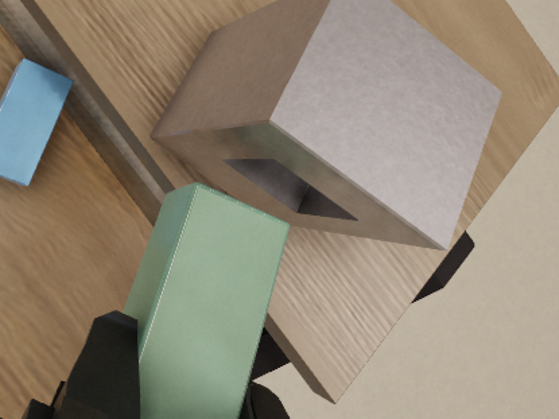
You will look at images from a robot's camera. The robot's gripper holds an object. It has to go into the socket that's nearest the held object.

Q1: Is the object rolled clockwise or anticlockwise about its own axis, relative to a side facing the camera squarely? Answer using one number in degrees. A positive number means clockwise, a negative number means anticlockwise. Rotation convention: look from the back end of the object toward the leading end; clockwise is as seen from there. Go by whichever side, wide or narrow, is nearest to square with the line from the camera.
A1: 18
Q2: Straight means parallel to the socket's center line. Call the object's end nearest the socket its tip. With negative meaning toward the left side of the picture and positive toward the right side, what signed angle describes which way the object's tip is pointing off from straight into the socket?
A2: -9°
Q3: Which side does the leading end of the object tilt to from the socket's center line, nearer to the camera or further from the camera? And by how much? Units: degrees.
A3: Further, 1°
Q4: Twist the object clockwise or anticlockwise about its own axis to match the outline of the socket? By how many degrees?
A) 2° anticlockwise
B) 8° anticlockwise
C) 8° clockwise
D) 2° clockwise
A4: C
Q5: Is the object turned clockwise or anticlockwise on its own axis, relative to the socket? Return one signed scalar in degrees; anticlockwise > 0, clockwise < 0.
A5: 8
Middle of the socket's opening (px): [285, 188]
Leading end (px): [225, 206]
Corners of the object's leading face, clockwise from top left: [166, 191], [196, 179], [292, 223], [249, 228]
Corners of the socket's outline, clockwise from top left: [220, 159], [273, 158], [360, 221], [296, 213]
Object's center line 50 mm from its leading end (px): [167, 387]
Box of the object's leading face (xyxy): [166, 179, 292, 228]
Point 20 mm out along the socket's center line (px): [257, 248]
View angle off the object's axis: 78°
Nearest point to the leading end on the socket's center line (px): [265, 230]
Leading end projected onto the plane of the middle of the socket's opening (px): [246, 164]
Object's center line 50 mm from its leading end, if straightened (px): [140, 372]
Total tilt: 10°
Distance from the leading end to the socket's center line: 13.7 mm
